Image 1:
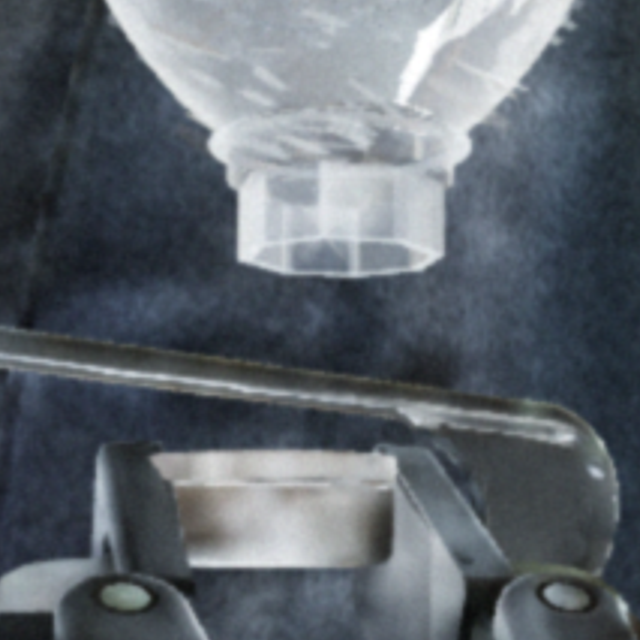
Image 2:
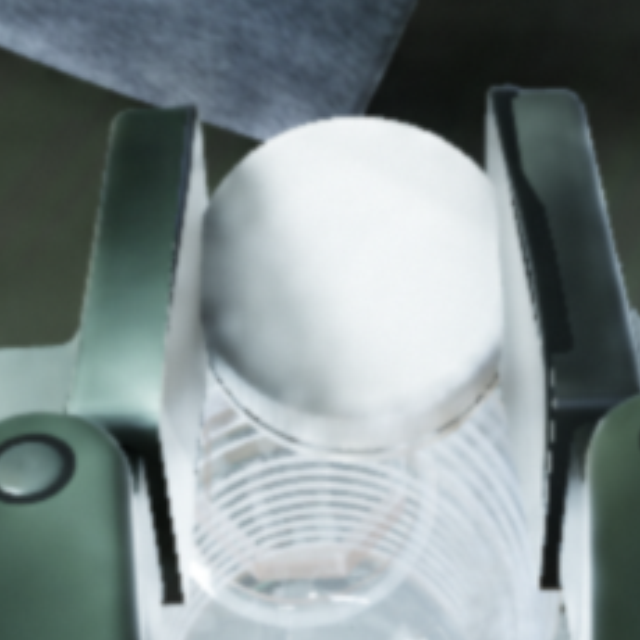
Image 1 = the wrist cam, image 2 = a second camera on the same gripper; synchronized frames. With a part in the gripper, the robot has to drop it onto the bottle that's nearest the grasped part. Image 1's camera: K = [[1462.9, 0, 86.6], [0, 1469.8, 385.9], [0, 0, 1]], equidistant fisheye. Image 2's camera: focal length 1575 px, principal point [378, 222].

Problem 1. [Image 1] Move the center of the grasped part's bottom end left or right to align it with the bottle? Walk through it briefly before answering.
Leading end at [270, 458], bottle at [340, 257]
Gap along the axis ≈ 21.9 mm
Pushed straight on, it lands at [273, 265]
Its miss has a component of 66.5 px left
Scale that way ≈ 8.85 px/mm
Offset = 66.5 / 8.85 = 7.5 mm
Answer: Right
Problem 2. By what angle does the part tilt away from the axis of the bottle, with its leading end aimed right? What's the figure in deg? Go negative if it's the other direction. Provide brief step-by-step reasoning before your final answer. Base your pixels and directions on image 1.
Leading end at [270, 458]
10 mm back along its center line: [270, 547]
If it were straight, that would be at [268, 547]
The difference has a component of 1.7 px right
At about 8.88 px/mm, that's 1.7 / 8.88 = 0.2 mm
Its back end leans asin(0.2 / 10) = 1° that way, so its leading end points left
Answer: -1
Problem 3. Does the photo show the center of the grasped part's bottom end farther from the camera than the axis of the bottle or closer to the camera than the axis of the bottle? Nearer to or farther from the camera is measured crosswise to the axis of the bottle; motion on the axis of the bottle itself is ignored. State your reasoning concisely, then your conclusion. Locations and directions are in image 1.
Image 1: leading end at [270, 458], bottle at [340, 257]
Image 2: leading end at [357, 310], bottle at [297, 453]
Let g be the gap along the axis, d the offset away from image 1's camera, and s the offset to the right in image 1
s ≈ -7.5 mm
In image 1 it looks 22.5 mm out along the axis: 0.98 g + 0.2 d = 22.5
In image 2 it looks 12.0 mm out along the axis: 0.29 g + 0.95 d - 0.12 s = 12.0
Solving: g = 21.9 mm, d = 5.0 mm
Answer: Farther
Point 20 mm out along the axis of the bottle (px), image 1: [338, 438]
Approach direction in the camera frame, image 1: [0.03, -0.99, 0.11]
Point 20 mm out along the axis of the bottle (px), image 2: [289, 388]
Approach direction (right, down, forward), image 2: [-0.01, 0.42, 0.91]
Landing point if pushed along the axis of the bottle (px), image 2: [357, 390]
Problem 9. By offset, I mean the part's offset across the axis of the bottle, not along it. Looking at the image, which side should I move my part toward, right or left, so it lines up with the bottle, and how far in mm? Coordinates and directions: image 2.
Left, 6.4 mm
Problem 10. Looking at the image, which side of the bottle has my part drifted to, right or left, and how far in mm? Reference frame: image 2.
Right, 6.4 mm
